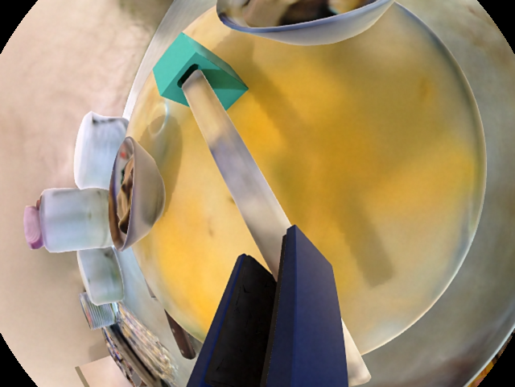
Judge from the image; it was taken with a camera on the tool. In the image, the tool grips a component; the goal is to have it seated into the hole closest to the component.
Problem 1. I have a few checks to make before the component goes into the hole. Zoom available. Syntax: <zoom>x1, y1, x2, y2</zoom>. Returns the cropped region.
<zoom>140, 40, 250, 150</zoom>
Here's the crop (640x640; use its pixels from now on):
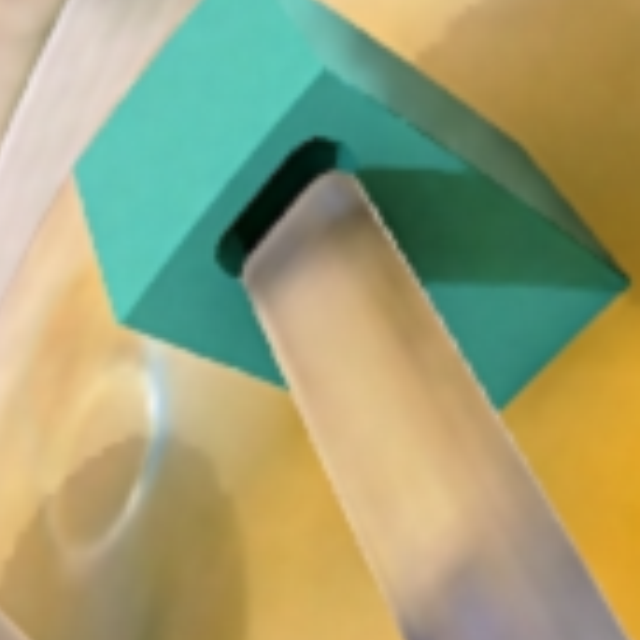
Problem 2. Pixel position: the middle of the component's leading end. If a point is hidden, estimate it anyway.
[300, 232]
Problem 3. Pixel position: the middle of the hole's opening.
[285, 210]
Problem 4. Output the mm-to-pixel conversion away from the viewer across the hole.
6.8
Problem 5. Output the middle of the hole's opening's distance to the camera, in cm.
14.1 cm
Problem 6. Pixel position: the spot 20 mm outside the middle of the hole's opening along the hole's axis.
[335, 305]
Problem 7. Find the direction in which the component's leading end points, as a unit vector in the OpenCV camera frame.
[-0.46, -0.84, 0.28]
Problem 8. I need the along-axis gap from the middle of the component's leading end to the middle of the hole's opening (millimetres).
2 mm
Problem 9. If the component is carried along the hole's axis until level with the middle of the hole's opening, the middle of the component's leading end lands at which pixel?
[296, 224]
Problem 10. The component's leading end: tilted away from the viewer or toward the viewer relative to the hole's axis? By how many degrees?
0 degrees
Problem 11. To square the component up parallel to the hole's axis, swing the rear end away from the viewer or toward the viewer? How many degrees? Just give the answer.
0 degrees
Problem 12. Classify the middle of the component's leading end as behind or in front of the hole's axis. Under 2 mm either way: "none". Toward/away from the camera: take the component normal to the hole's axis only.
Behind
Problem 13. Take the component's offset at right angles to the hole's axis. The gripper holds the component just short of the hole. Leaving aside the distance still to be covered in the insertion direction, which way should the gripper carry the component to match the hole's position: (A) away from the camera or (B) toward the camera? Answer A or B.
B
